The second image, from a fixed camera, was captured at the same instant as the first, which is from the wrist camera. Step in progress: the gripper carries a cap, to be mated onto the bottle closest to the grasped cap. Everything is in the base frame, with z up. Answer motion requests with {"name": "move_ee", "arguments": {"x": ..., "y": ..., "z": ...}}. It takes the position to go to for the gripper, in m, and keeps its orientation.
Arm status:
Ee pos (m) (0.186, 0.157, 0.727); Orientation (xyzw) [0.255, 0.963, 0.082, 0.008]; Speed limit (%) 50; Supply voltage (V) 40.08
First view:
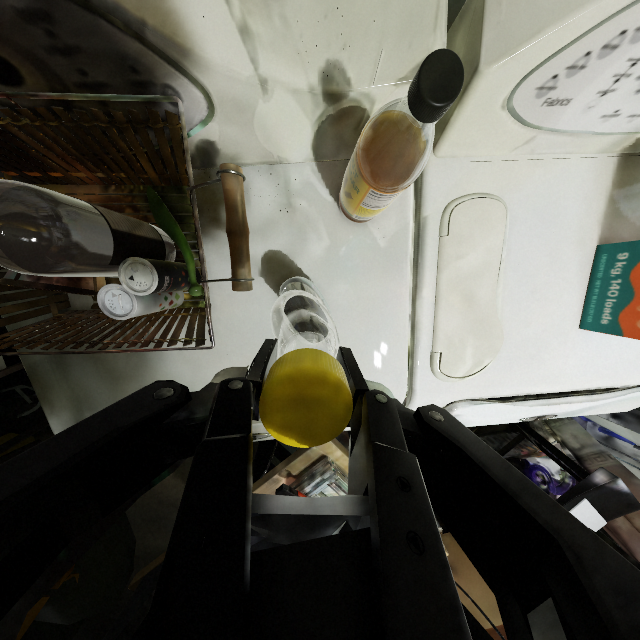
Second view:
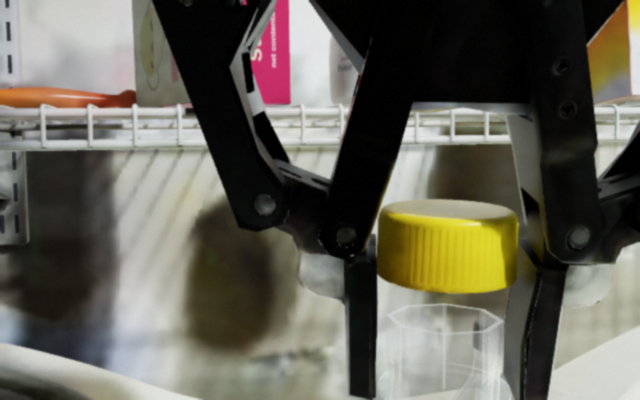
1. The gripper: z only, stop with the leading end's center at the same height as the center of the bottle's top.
{"name": "move_ee", "arguments": {"x": 0.186, "y": 0.157, "z": 0.716}}

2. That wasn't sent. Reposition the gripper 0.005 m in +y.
{"name": "move_ee", "arguments": {"x": 0.186, "y": 0.162, "z": 0.727}}
